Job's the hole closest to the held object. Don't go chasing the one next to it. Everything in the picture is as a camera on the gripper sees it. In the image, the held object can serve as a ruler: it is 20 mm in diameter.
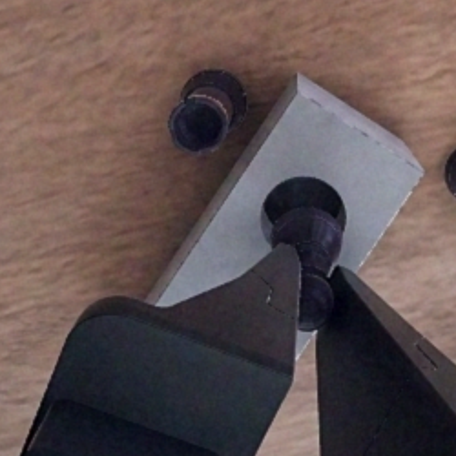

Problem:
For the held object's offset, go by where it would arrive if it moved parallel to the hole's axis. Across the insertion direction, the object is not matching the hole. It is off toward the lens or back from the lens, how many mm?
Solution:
Back from the lens, 4.6 mm.

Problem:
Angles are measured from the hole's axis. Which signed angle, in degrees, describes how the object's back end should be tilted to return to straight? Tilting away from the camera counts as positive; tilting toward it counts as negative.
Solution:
-9°

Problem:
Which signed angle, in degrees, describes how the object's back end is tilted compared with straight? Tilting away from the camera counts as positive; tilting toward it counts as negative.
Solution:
+9°

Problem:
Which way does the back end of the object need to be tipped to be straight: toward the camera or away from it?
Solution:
The back end needs to be tipped toward the camera.
